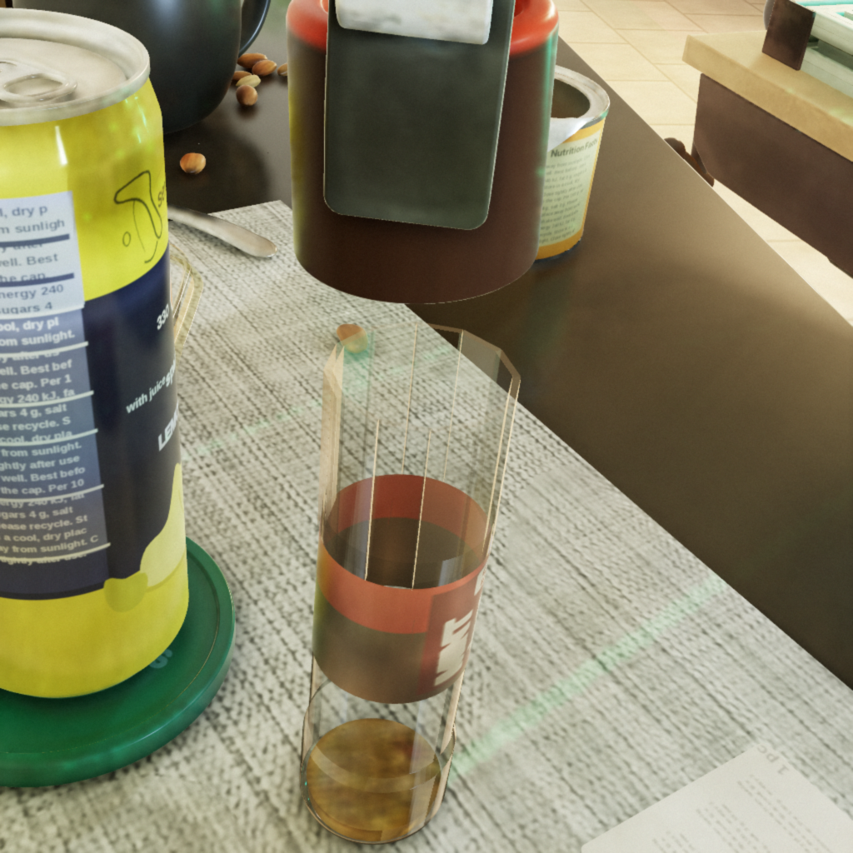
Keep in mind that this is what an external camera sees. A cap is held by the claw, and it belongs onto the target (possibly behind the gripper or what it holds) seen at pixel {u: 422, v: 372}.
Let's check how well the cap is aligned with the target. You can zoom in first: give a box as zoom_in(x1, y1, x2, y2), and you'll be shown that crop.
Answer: zoom_in(250, 130, 650, 530)
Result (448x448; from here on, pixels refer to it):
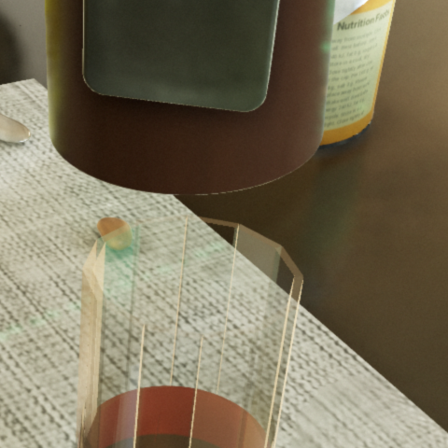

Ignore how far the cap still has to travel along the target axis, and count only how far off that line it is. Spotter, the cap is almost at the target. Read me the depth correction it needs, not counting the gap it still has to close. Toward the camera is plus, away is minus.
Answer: +4 mm

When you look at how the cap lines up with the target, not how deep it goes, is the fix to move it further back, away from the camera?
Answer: No

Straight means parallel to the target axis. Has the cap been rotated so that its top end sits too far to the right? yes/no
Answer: no

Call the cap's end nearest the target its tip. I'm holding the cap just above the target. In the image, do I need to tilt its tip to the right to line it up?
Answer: No

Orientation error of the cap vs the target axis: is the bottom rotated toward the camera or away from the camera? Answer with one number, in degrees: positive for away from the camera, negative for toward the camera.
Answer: 1

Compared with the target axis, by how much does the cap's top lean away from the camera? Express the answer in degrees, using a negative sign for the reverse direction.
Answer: -1

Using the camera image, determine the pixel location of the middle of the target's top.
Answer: [193, 272]

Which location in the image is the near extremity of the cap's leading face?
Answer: [178, 197]

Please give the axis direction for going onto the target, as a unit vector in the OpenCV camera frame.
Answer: [-0.09, 0.80, 0.59]

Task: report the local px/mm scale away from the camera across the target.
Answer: 3.7

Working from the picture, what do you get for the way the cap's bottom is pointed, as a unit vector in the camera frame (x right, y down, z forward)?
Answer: [-0.01, 0.80, 0.60]

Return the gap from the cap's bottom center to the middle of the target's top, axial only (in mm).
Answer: 22 mm

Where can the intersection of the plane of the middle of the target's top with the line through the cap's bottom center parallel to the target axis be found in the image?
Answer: [174, 254]

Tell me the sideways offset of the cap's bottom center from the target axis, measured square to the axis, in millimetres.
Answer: 5 mm
